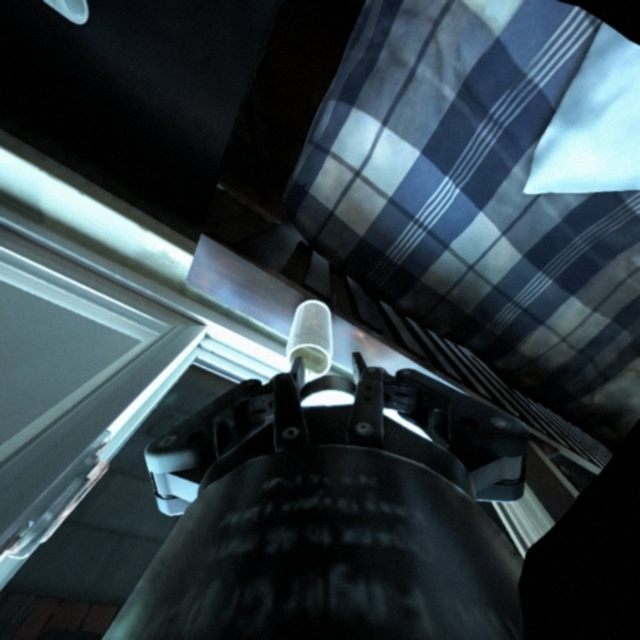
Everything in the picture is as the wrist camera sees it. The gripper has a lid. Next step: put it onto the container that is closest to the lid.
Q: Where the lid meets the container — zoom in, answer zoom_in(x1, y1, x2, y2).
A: zoom_in(260, 310, 390, 440)
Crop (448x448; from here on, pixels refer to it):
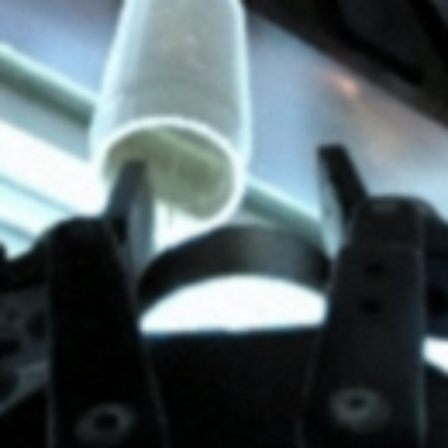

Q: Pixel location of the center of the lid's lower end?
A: (241, 306)

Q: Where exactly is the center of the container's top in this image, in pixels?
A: (167, 180)

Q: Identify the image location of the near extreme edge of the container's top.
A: (167, 116)

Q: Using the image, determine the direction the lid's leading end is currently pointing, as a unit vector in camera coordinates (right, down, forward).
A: [0.01, -0.44, 0.90]

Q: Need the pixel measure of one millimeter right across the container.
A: 4.1

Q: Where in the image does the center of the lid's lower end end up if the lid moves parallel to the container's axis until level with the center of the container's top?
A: (237, 190)

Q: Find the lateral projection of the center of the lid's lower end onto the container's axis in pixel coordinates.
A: (156, 295)

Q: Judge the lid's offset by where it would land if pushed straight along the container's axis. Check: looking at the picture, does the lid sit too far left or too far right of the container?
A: Too far right

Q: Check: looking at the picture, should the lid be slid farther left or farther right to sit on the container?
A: Farther left

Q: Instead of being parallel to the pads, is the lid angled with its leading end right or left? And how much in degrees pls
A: Unclear from this view: somewhere between 17° left and 19° right. A closer look or another angle would help.

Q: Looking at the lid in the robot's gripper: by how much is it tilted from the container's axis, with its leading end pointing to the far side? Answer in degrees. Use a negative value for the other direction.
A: 3

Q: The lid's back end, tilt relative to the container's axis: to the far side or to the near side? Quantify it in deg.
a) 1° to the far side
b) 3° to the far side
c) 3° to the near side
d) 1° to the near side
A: c

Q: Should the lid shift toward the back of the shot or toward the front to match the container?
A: Toward the front

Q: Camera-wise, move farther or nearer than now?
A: Nearer
